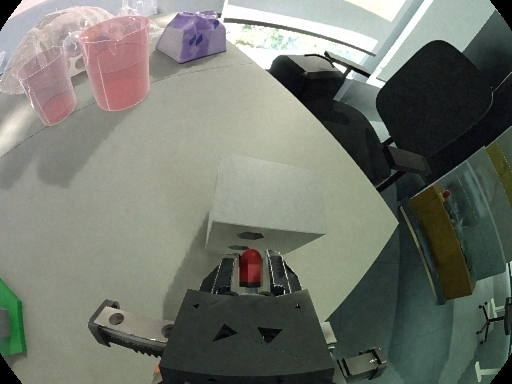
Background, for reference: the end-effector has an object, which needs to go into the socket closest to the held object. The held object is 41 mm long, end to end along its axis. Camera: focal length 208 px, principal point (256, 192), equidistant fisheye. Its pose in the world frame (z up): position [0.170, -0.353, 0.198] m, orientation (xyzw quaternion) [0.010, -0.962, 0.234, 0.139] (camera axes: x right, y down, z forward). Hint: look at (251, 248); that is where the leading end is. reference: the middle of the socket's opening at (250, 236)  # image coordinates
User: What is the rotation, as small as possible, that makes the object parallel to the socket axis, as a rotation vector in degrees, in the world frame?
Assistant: [8, -1, -5]

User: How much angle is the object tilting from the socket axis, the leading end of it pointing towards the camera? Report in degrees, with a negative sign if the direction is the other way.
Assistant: 8

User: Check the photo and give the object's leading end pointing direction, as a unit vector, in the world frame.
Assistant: [0.00, -0.99, 0.13]

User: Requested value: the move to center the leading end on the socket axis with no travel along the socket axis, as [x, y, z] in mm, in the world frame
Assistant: [1.9, -0.2, 3.7]

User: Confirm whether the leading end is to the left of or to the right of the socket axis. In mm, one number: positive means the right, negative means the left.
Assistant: 0.9

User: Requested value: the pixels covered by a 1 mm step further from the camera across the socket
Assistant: 0.4

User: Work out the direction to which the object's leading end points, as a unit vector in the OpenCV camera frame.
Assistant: [-0.01, -0.94, 0.34]

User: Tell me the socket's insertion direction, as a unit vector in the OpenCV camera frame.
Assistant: [0.03, -0.88, 0.47]

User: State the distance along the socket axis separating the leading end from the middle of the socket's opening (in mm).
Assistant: 7.5

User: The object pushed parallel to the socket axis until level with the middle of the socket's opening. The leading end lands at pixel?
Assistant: (251, 237)
